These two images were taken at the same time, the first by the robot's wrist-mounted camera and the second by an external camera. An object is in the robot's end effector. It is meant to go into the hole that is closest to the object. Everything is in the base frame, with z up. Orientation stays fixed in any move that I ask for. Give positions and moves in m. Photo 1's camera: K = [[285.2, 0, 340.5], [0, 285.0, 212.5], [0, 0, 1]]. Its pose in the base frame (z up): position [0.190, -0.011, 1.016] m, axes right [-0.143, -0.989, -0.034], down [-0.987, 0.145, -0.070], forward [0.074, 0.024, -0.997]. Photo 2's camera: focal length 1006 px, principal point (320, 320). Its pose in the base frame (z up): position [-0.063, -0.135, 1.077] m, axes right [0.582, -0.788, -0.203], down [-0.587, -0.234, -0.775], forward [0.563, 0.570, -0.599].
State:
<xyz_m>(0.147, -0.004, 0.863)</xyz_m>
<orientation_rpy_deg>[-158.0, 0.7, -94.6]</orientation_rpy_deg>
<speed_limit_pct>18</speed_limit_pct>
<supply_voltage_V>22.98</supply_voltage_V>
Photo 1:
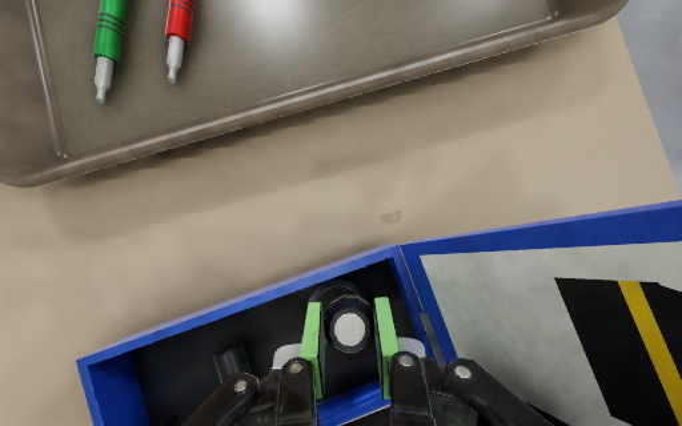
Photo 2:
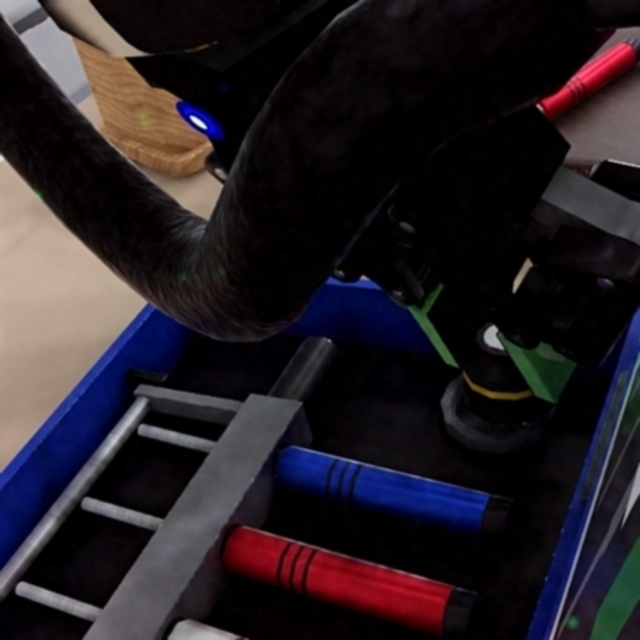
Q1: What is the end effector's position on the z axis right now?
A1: 0.863
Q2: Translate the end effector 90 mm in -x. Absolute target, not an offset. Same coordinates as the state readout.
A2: (0.057, -0.004, 0.863)
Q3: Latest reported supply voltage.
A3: 22.98 V
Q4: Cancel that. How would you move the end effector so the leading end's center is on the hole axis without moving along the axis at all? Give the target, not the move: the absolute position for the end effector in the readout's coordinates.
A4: (0.150, 0.002, 0.863)
